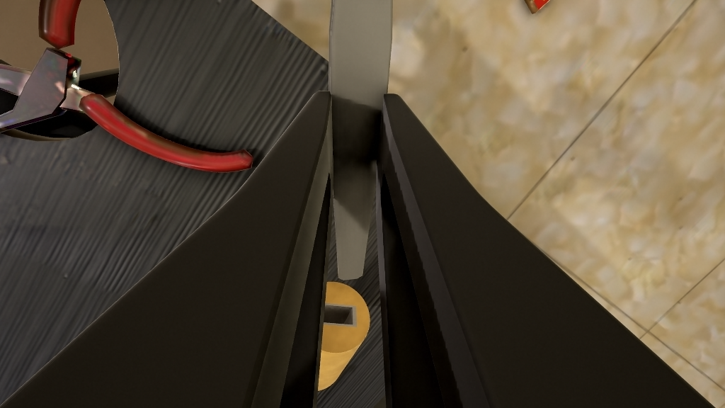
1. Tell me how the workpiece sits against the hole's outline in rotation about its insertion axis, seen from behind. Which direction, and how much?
Counterclockwise, 7 degrees
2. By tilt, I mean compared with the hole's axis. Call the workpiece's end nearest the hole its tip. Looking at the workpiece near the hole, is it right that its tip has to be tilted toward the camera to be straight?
Yes
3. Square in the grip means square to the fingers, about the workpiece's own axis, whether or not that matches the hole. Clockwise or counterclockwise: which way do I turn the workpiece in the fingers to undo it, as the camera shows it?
clockwise
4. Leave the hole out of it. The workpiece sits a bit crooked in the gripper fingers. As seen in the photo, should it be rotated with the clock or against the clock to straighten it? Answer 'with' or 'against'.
with
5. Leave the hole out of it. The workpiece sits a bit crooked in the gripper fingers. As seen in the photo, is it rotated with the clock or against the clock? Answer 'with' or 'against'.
against
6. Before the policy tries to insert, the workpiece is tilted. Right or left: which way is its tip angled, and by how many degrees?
Right, 12 degrees
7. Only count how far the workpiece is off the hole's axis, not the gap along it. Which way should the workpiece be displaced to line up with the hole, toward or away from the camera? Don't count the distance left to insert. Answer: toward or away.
toward
